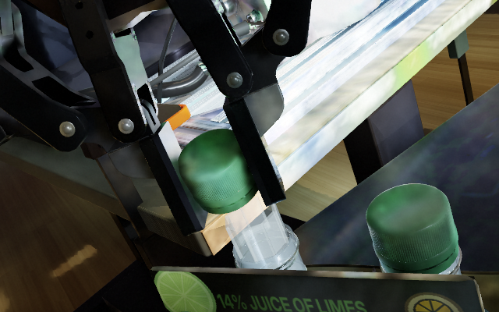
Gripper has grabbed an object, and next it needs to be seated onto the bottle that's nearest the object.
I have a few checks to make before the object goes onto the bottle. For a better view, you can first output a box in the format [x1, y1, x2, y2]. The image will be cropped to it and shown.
[160, 70, 310, 220]
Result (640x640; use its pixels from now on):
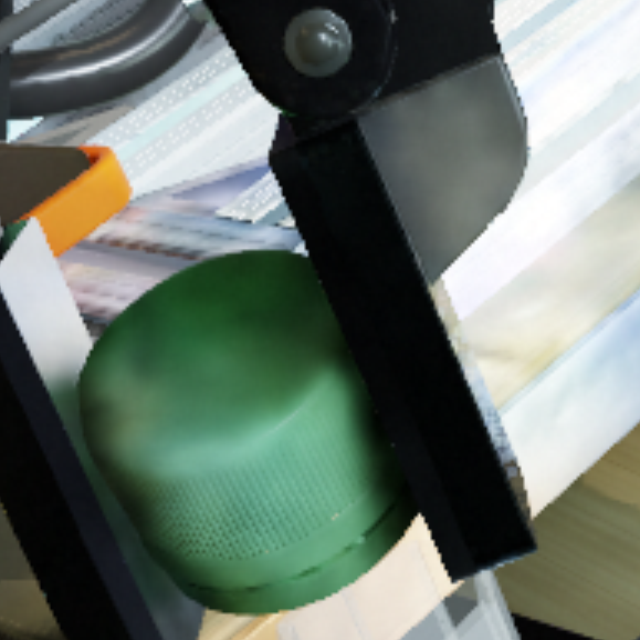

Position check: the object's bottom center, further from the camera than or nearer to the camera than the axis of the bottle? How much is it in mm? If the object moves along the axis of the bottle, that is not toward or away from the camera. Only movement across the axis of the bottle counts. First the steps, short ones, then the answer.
Bottom at (295, 501), bottle at (383, 613)
Gap along the axis ≈ 10.3 mm
Pushed straight on, it lands at (337, 595)
Its miss has a component of 35.4 px further from the camera
Scale that way ≈ 6.16 px/mm
Offset = 35.4 / 6.16 = 5.7 mm
=> 5.7 mm further

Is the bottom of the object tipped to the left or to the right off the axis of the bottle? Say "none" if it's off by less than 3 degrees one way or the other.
right

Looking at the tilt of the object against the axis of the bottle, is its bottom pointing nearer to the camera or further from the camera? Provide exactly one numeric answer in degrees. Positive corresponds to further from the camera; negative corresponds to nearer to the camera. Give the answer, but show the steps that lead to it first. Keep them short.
Bottom at (295, 501)
10 mm back along its center line: (249, 422)
If it were straight, that would be at (252, 405)
The difference has a component of 11.9 px nearer to the camera
At about 5.42 px/mm, that's 11.9 / 5.42 = 2.2 mm
Its top leans asin(2.2 / 10) = 13° that way, so its bottom points further from the camera
=> 13

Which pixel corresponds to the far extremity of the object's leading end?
(256, 416)
